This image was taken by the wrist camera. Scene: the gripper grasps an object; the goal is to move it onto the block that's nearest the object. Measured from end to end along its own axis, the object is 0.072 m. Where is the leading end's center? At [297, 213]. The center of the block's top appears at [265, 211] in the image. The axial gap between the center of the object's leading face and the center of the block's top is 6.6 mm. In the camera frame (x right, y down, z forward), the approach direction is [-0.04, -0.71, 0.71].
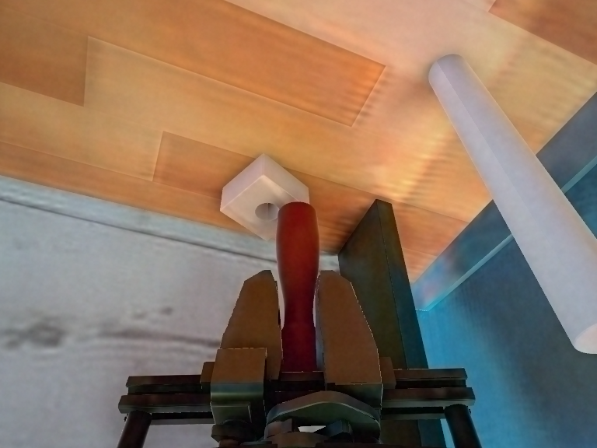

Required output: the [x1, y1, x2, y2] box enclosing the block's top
[218, 174, 311, 242]
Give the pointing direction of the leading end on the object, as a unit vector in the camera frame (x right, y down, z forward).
[-0.01, -0.79, 0.62]
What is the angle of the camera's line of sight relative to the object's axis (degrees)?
50.6
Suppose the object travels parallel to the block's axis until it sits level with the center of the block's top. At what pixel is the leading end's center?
[296, 203]
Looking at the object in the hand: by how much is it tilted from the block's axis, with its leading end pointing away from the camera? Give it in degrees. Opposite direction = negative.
-6.9
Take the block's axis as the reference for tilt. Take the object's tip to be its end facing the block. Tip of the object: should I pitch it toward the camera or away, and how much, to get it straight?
Away, 6.9°
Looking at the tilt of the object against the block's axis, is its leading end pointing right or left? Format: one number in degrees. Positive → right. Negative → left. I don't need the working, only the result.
1.4
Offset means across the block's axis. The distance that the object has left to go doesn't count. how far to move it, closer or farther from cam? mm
farther, 4 mm
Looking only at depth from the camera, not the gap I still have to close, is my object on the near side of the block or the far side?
It's on the near side.
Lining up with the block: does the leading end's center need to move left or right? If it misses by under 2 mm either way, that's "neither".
left
